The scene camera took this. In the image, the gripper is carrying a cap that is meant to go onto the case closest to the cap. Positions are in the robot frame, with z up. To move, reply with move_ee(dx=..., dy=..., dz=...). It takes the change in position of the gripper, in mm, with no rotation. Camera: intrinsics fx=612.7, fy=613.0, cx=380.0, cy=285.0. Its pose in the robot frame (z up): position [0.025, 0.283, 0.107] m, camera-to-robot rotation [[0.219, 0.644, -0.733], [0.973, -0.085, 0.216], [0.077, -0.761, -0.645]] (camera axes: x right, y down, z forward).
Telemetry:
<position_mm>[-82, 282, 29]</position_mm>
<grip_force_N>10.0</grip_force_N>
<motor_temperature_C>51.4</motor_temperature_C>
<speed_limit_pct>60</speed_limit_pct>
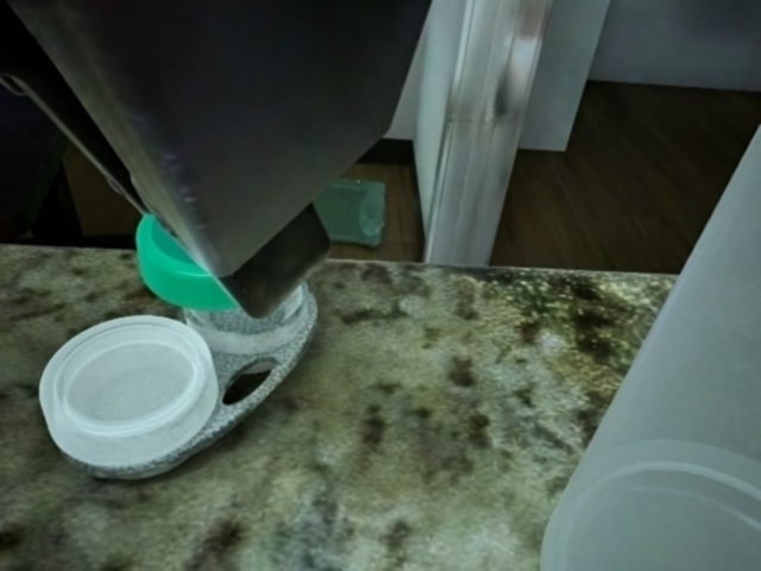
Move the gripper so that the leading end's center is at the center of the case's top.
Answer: move_ee(dx=-2, dy=5, dz=-12)
